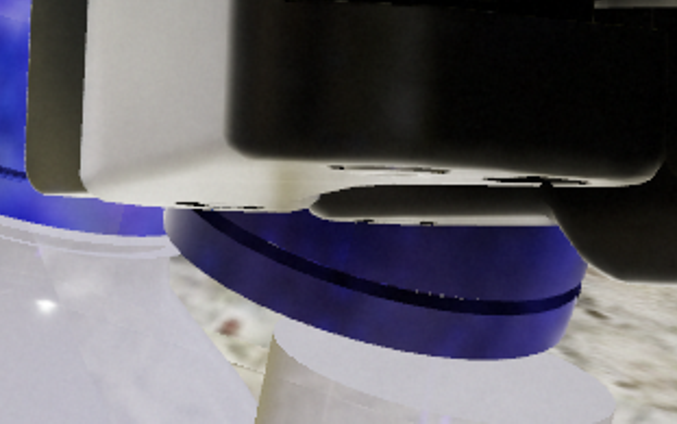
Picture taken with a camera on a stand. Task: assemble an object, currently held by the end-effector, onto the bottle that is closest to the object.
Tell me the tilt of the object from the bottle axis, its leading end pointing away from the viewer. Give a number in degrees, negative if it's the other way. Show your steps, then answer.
Leading end at (364, 271)
10 mm back along its center line: (401, 146)
If it were straight, that would be at (394, 141)
The difference has a component of 2.4 px toward the viewer
At about 2.93 px/mm, that's 2.4 / 2.93 = 0.8 mm
Its back end leans asin(0.8 / 10) = 5° that way, so its leading end points away from the viewer
Answer: 5

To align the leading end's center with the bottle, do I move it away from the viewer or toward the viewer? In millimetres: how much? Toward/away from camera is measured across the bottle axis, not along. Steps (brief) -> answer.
Leading end at (364, 271), bottle at (444, 364)
Gap along the axis ≈ 6.8 mm
Pushed straight on, it lands at (344, 359)
Its miss has a component of 18.2 px toward the viewer
Scale that way ≈ 3.54 px/mm
Offset = 18.2 / 3.54 = 5.1 mm
Answer: 5.1 mm away

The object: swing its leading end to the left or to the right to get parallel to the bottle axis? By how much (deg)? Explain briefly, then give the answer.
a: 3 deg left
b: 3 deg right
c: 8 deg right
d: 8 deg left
Leading end at (364, 271)
10 mm back along its center line: (401, 146)
If it were straight, that would be at (394, 141)
The difference has a component of 8.4 px to the right
At about 13.78 px/mm, that's 8.4 / 13.78 = 0.6 mm
Its back end leans asin(0.6 / 10) = 3° that way, so its leading end points to the left
Answer: b

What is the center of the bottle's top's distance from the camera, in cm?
32.0 cm

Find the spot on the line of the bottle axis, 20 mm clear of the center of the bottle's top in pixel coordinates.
(504, 108)

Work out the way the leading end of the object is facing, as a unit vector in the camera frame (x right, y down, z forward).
[-0.26, 0.93, 0.25]

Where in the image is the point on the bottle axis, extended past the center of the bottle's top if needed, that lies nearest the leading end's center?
(464, 277)
